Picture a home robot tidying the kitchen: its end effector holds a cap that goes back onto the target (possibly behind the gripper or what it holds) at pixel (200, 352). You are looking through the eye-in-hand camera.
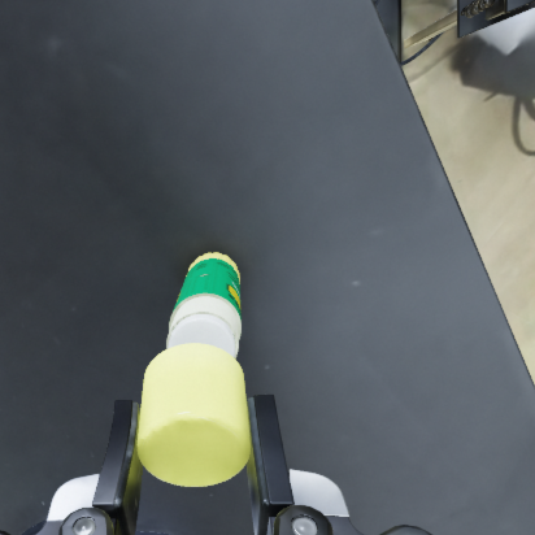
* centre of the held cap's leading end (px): (193, 383)
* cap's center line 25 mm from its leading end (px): (193, 444)
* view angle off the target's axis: 22°
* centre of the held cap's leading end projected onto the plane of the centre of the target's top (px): (199, 348)
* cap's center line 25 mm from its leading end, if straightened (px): (186, 424)
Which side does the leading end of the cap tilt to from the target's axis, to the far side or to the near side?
near side
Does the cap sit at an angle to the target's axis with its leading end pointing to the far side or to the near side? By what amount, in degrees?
near side, 15°
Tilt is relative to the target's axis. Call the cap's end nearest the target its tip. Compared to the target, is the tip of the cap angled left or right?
Left.
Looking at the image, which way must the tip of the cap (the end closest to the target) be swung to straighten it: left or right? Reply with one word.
right
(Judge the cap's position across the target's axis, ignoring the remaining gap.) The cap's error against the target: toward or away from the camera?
Toward
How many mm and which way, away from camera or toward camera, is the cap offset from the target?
1 mm toward the camera.
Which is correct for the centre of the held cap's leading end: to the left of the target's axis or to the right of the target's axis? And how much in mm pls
left, 1 mm
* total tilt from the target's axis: 17°
